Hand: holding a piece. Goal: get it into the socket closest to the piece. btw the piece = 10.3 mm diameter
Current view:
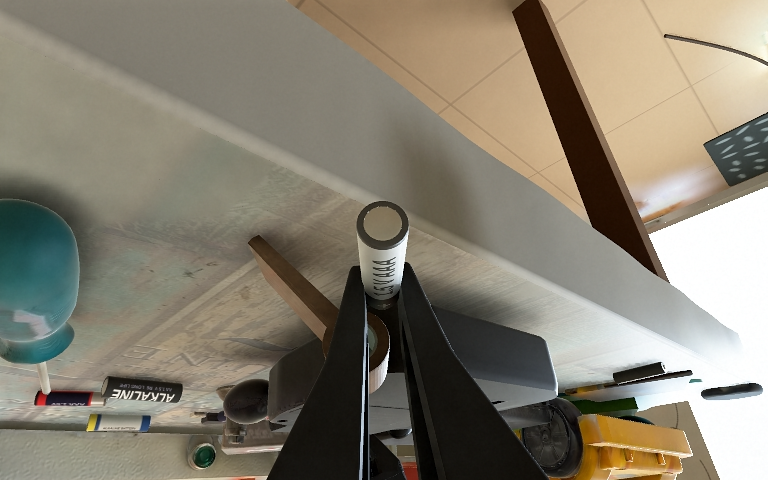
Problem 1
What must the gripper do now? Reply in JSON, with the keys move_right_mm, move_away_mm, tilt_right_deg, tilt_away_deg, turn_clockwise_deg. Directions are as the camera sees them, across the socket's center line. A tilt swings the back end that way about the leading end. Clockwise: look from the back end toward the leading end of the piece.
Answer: {"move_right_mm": -7.9, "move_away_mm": -7.0, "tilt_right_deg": 1, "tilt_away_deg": 6, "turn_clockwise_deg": 0}
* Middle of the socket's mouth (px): (356, 341)
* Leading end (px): (381, 294)
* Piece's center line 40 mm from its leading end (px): (382, 232)
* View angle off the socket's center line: 18 degrees
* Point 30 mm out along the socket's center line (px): (352, 304)
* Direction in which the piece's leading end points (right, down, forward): [-0.01, 0.42, 0.91]
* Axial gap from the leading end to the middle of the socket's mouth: 20.1 mm
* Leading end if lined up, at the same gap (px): (353, 318)
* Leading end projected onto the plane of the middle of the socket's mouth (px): (380, 319)
